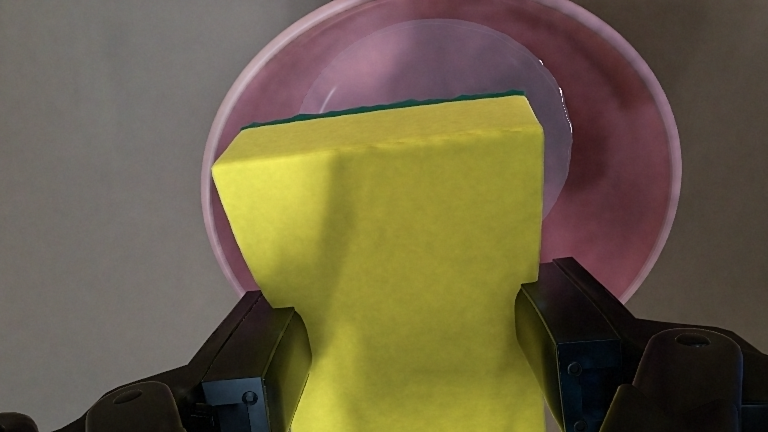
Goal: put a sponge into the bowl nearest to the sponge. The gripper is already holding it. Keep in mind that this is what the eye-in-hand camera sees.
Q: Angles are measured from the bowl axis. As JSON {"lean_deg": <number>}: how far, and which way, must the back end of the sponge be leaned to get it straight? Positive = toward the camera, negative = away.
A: {"lean_deg": -5}

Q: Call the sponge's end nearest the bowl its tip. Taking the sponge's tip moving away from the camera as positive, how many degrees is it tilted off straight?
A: 5°

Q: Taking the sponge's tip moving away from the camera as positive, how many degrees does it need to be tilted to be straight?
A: -5°

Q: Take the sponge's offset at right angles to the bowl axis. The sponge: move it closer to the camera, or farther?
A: Closer

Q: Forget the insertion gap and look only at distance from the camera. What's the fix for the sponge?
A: Move it toward the camera.

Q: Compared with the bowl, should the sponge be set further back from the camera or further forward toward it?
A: Further forward

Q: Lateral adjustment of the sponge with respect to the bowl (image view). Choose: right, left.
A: Right

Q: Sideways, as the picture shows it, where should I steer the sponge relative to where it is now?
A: Further right
